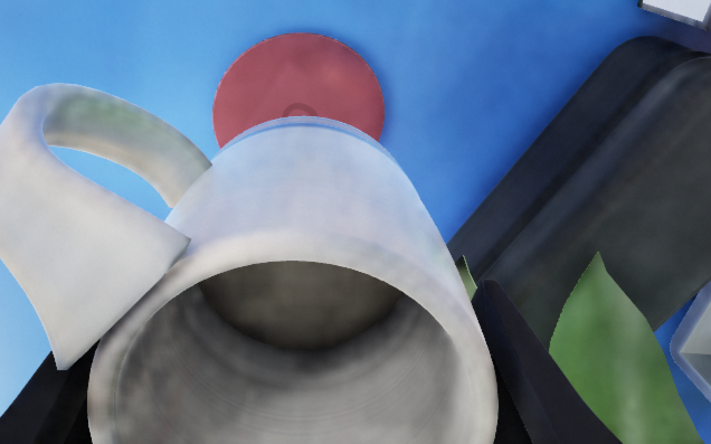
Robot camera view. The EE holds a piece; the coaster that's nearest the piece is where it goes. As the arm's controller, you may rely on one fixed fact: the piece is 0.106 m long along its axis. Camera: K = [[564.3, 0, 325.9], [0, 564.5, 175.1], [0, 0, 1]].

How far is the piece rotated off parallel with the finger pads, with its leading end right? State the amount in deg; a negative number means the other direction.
0
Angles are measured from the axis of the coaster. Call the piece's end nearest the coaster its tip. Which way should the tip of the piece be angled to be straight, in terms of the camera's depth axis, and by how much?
Toward the camera, 14°
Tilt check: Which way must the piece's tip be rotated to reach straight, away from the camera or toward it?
The tip must be rotated 14° toward the camera.
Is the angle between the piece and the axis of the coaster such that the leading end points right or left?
Right
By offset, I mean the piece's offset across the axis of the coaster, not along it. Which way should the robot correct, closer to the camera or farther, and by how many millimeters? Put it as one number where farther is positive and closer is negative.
+1.0 mm
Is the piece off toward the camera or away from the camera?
toward the camera
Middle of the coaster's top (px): [300, 119]
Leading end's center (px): [303, 229]
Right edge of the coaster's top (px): [385, 104]
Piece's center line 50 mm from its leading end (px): [303, 294]
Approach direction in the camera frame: [-0.12, -0.46, 0.88]
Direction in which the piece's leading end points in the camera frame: [-0.04, -0.26, 0.97]
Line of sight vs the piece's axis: 20 deg
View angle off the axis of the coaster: 23 deg
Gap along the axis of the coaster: 100.9 mm
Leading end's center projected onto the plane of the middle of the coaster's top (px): [286, 120]
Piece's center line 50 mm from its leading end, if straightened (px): [319, 329]
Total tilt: 14 deg
